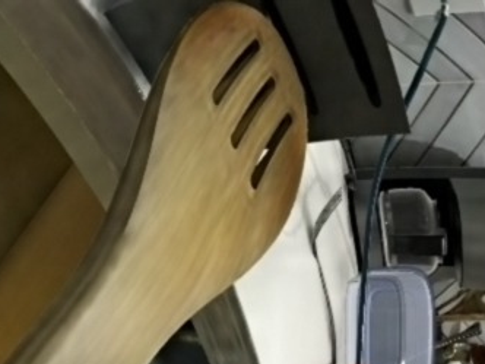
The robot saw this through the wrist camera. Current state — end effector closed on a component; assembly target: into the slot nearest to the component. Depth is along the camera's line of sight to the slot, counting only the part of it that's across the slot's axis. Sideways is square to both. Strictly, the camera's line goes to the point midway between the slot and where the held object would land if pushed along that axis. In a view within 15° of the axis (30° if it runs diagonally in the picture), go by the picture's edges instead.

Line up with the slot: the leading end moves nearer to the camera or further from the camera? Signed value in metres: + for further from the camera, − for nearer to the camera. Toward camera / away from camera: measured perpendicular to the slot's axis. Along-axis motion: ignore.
-0.0014
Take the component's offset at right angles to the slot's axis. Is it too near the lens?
No
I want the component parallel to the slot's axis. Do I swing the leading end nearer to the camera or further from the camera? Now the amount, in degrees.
7.2° further
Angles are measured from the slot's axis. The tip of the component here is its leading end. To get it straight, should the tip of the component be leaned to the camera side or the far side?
Lean it 7.2° to the far side.
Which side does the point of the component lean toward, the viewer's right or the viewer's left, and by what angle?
The viewer's right, 11.6°
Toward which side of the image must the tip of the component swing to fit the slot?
Left
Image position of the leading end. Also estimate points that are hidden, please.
x=289, y=58
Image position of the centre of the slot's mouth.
x=287, y=52
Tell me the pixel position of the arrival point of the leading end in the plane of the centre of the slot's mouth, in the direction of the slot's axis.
x=289, y=56
